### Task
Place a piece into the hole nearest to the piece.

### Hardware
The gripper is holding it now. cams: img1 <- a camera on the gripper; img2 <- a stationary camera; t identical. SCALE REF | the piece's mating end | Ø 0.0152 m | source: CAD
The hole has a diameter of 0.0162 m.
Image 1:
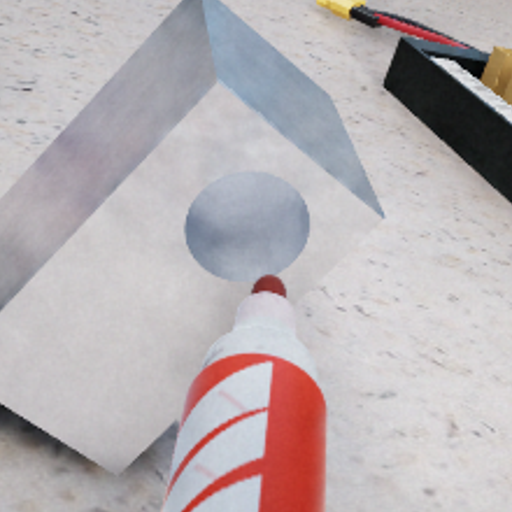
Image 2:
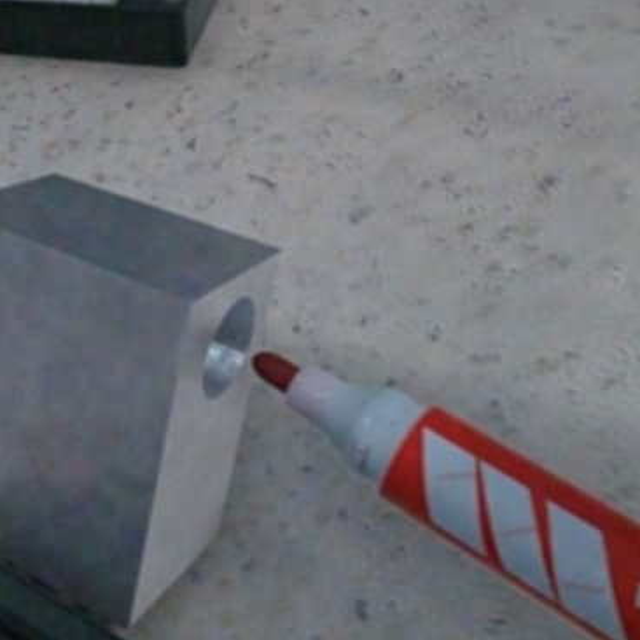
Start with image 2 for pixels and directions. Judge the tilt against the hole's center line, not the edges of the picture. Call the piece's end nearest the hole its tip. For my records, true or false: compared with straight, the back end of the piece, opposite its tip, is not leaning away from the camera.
True

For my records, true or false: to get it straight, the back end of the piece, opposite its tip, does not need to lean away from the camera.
False

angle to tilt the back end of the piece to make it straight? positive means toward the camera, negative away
-4°

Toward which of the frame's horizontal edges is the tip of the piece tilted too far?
Toward the top edge

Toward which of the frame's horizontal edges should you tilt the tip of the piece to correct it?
Toward the bottom edge

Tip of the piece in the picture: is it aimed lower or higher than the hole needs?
higher

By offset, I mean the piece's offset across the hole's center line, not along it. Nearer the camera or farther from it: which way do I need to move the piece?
Nearer the camera.
